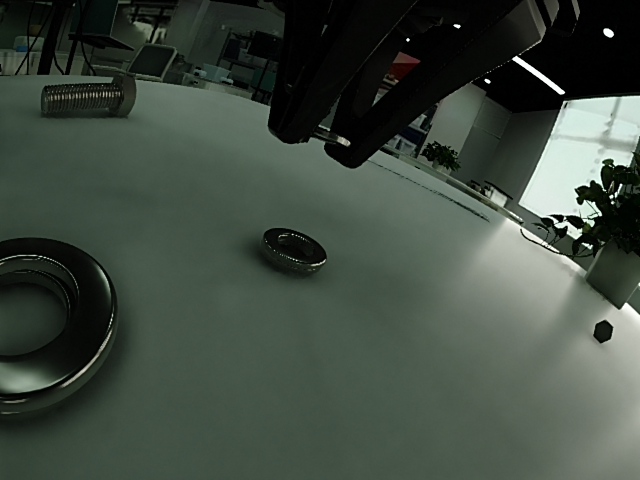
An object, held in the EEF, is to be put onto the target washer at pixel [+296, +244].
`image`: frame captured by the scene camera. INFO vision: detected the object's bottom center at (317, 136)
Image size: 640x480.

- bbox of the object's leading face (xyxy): [285, 124, 349, 149]
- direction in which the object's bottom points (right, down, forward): [-0.36, 0.90, 0.24]
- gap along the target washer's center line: 29.6 mm
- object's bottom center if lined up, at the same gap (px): (336, 147)
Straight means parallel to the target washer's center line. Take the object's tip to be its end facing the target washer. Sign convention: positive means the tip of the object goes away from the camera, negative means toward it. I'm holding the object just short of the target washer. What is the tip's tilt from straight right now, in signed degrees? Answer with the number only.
-9
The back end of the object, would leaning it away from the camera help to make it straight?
No
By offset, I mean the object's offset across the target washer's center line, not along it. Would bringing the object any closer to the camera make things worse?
No
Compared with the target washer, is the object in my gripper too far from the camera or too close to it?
It's too far from the camera.
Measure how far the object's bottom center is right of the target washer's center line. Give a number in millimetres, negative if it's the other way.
-5.8
